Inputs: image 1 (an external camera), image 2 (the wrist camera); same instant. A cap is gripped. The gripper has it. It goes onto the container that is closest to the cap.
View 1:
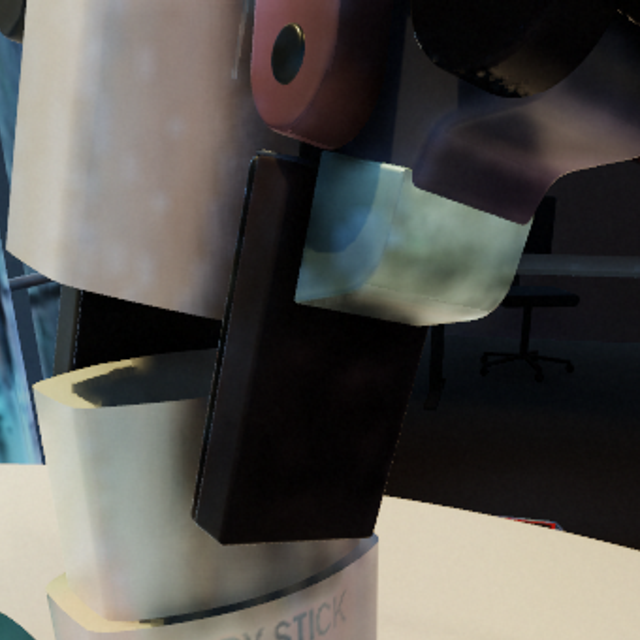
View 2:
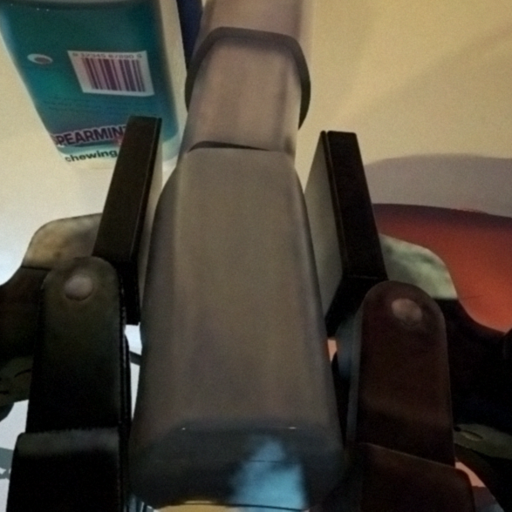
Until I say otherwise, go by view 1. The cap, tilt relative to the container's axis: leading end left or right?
left

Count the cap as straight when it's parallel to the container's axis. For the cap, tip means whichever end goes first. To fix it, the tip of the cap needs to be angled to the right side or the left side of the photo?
It needs to be angled to the right side.

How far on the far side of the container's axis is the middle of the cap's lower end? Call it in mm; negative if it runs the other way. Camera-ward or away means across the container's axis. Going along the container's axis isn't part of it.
+0.5
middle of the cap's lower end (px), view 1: (218, 297)
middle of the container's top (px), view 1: (207, 369)
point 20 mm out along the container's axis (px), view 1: (191, 190)
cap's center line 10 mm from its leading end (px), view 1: (234, 209)
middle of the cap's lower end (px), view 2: (228, 233)
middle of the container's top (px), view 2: (230, 200)
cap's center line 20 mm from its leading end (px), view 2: (229, 328)
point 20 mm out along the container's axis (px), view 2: (215, 293)
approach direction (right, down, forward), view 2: [0.16, -0.83, 0.53]
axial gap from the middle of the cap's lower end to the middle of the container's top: 8.4 mm
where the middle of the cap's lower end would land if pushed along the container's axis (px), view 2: (233, 195)
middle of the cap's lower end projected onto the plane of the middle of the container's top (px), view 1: (223, 368)

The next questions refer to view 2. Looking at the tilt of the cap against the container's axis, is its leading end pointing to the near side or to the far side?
far side

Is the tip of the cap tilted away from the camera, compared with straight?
Yes
